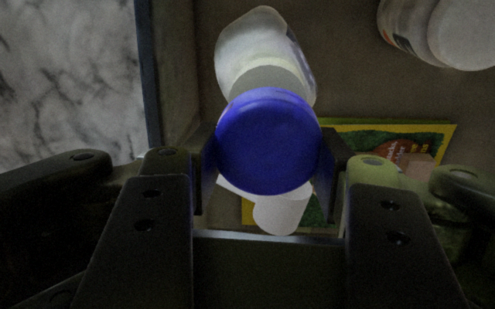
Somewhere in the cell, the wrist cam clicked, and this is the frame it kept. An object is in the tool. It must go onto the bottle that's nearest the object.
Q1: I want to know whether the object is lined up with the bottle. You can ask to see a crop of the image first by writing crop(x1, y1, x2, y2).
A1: crop(150, 20, 350, 220)
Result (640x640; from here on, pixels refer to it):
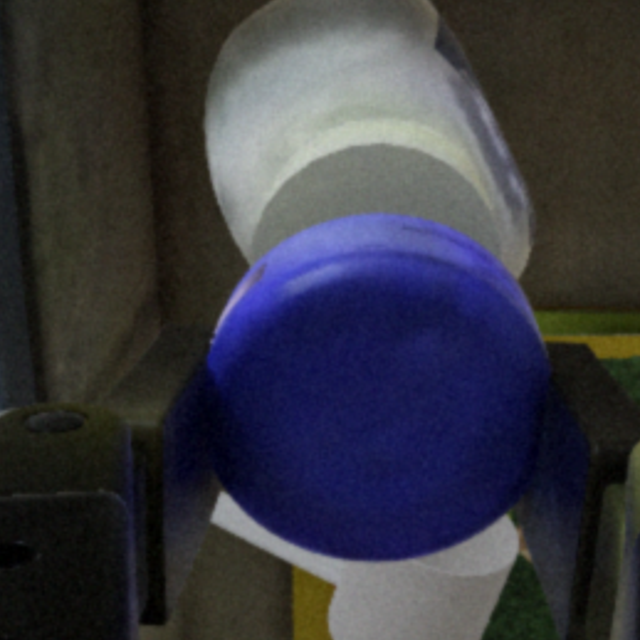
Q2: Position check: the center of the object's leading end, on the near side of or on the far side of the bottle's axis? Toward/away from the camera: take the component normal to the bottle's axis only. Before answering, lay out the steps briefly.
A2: Leading end at [375, 364], bottle at [375, 269]
Gap along the axis ≈ 24.0 mm
Pushed straight on, it lands at [374, 293]
Its miss has a component of 24.0 px to the far side
Scale that way ≈ 6.52 px/mm
Offset = 24.0 / 6.52 = 3.7 mm
Answer: far side
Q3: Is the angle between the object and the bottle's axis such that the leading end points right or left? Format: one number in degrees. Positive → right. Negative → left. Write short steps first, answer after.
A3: Leading end at [375, 364]
10 mm back along its center line: [375, 402]
If it were straight, that would be at [375, 401]
The difference has a component of 0.2 px right
At about 8.64 px/mm, that's 0.2 / 8.64 = 0.0 mm
Its tail end leans asin(0.0 / 10) = 0° that way
Answer: 0
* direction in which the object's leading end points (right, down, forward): [0.05, -0.50, 0.87]
